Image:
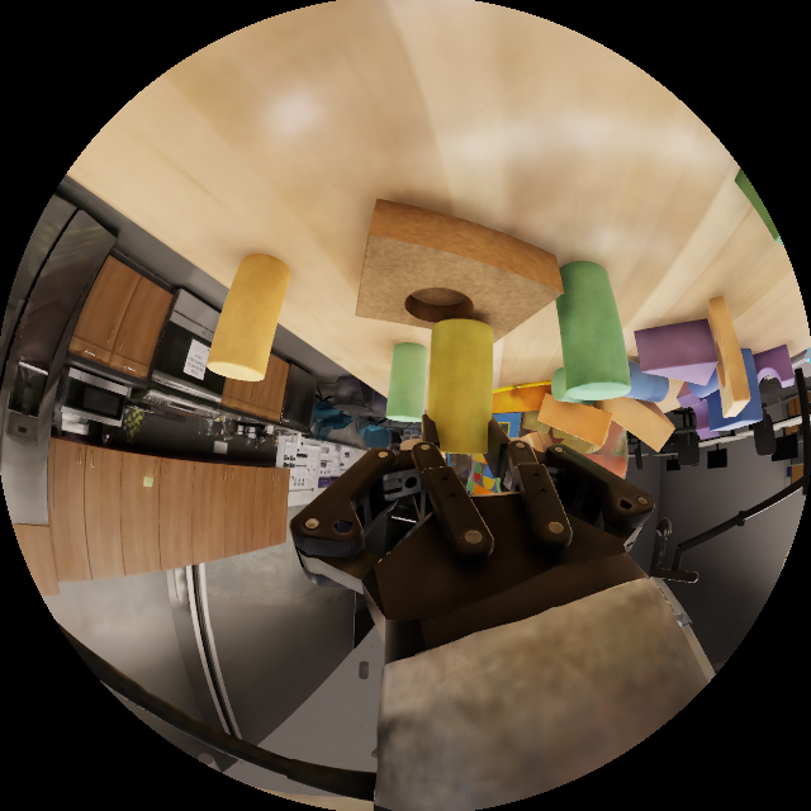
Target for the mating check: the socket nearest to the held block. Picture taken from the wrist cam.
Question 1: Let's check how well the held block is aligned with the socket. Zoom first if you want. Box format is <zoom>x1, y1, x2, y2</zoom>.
<zoom>290, 220, 550, 480</zoom>
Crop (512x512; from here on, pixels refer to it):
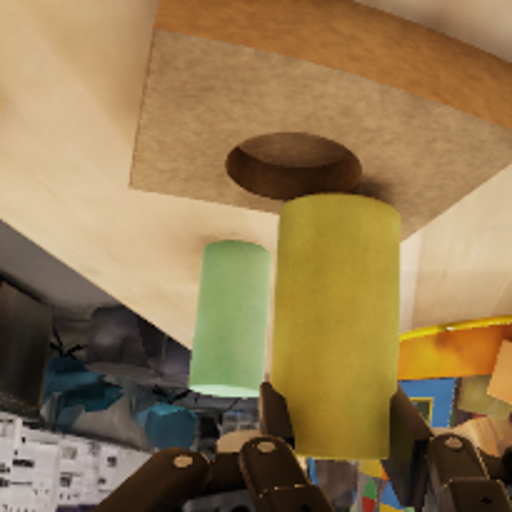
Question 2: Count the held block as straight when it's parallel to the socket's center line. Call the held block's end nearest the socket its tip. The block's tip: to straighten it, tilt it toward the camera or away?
Away, by 7.7°.
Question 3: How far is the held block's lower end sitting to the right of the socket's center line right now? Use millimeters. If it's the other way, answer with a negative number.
+14.2
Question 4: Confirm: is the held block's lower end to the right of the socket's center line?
Yes
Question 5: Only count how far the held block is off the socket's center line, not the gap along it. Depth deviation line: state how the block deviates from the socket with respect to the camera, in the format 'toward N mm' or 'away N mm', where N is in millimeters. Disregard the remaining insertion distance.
away 17.1 mm
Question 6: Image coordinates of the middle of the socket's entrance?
(293, 170)
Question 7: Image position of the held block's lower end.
(339, 214)
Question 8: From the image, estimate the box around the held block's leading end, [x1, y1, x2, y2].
[279, 192, 400, 232]
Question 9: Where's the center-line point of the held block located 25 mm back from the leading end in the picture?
(337, 292)
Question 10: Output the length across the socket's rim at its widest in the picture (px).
137
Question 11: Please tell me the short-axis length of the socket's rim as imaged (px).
70
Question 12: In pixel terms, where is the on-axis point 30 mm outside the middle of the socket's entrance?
(288, 265)
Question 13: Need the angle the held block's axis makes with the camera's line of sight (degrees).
70.7
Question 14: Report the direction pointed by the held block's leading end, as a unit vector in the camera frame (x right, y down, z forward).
[0.07, -1.00, 0.06]
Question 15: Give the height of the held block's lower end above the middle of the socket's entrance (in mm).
4.9
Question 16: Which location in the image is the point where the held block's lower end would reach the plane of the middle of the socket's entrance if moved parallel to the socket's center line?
(340, 200)
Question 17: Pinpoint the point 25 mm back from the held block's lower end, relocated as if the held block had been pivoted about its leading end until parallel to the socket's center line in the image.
(338, 289)
